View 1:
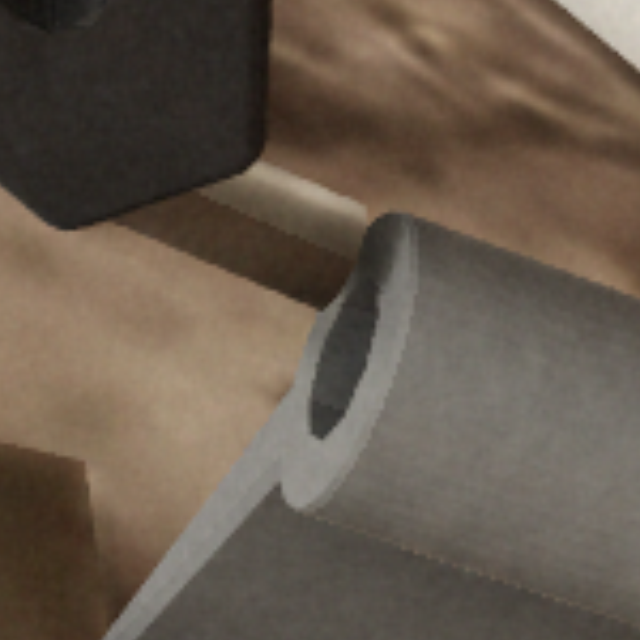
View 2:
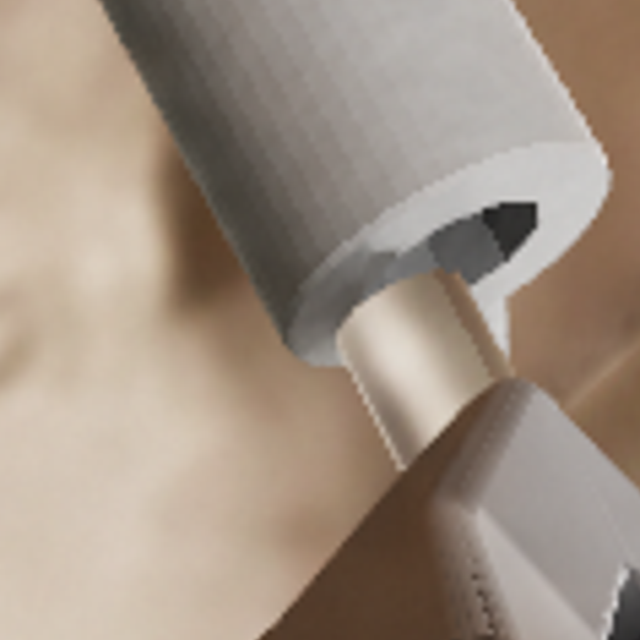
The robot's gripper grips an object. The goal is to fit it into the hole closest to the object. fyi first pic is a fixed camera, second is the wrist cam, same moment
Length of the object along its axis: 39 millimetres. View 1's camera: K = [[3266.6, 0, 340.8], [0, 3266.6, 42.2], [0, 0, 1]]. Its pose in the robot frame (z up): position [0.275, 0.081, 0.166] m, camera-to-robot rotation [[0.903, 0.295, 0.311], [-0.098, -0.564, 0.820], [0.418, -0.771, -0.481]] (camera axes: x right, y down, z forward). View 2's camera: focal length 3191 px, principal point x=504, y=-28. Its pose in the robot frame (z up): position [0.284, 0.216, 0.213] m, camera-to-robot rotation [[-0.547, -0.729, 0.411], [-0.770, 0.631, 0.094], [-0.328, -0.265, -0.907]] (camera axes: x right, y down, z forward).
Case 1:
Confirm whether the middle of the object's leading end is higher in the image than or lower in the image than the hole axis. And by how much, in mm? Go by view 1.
Higher, 6.2 mm
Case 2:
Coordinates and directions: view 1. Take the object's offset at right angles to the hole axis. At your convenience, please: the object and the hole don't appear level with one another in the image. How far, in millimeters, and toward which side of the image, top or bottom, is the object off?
Toward the top, 6.2 mm
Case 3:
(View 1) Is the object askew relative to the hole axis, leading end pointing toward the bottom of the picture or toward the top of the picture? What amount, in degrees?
Down, 3 degrees
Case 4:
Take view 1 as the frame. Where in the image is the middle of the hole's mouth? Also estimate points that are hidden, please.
x=343, y=358
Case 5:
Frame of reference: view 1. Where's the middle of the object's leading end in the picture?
x=339, y=257
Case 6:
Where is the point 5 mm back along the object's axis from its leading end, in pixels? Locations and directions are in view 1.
x=272, y=228
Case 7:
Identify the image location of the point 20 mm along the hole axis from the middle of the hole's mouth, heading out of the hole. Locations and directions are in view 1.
x=61, y=259
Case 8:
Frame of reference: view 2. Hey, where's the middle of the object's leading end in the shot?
x=399, y=312
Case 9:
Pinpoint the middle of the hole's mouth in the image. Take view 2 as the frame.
x=451, y=261
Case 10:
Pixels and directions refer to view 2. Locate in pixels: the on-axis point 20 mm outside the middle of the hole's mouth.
x=625, y=566
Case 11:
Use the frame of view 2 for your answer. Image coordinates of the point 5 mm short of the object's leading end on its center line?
x=440, y=388
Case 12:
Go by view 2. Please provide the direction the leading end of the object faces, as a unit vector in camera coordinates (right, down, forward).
[-0.45, -0.76, 0.46]
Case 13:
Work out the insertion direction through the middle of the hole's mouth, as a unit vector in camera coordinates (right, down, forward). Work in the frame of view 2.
[-0.48, -0.78, 0.40]
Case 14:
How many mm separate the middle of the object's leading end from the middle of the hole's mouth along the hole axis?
2.8 mm
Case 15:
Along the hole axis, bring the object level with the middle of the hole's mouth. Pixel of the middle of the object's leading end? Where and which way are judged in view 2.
x=376, y=270
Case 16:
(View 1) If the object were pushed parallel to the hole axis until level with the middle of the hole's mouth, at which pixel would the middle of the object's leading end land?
x=377, y=271
